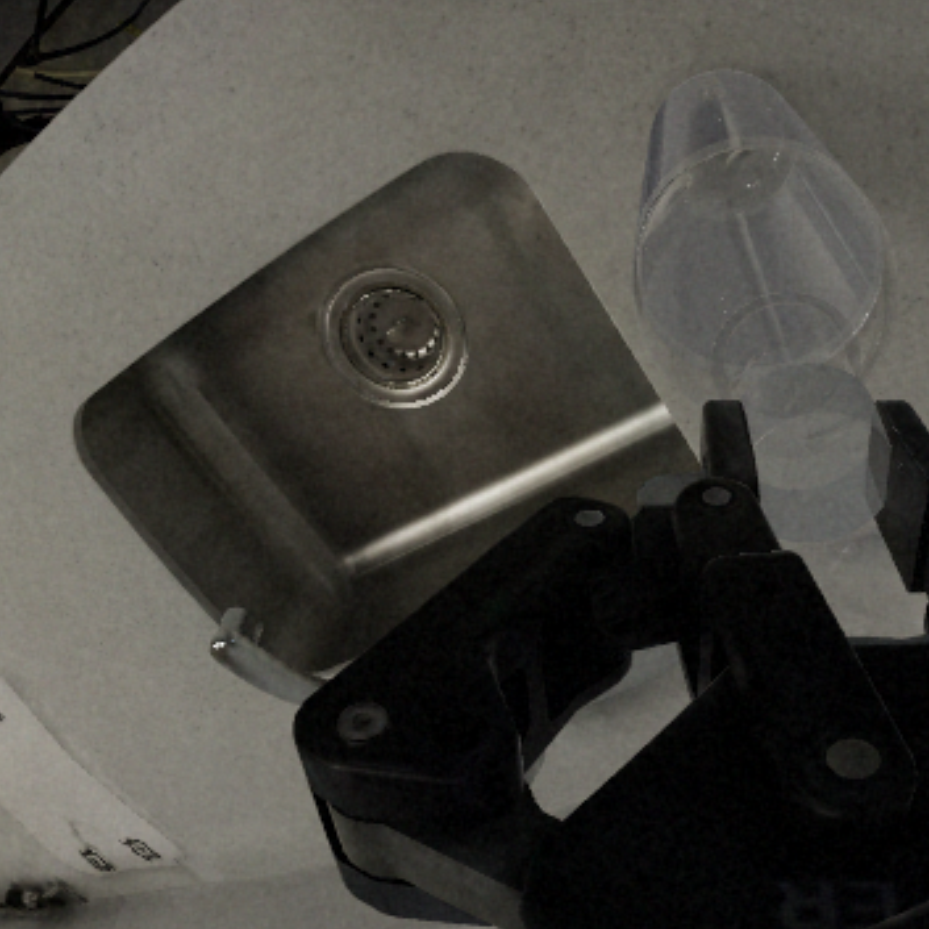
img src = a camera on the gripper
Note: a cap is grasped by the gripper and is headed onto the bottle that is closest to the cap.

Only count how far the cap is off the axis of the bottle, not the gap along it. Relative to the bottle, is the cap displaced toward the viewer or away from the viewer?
Away from the viewer

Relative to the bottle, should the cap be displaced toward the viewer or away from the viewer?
Toward the viewer

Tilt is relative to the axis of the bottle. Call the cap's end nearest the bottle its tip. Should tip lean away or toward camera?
away

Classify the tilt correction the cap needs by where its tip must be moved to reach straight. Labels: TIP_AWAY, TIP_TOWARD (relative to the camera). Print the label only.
TIP_AWAY

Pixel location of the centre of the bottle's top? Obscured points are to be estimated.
(787, 366)

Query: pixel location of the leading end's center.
(803, 429)

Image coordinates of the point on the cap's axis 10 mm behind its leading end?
(811, 458)

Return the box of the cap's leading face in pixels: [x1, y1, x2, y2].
[729, 363, 877, 489]

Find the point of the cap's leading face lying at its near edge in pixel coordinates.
(786, 366)

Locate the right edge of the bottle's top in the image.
(861, 346)

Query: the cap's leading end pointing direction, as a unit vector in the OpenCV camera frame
[-0.01, -0.49, 0.87]

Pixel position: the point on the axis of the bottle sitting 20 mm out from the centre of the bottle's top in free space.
(798, 409)

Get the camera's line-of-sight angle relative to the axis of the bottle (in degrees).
26

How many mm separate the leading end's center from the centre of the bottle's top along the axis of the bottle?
22 mm

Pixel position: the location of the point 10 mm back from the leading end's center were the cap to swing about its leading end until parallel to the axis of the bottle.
(810, 455)

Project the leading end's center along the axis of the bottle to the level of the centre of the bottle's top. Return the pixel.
(790, 380)
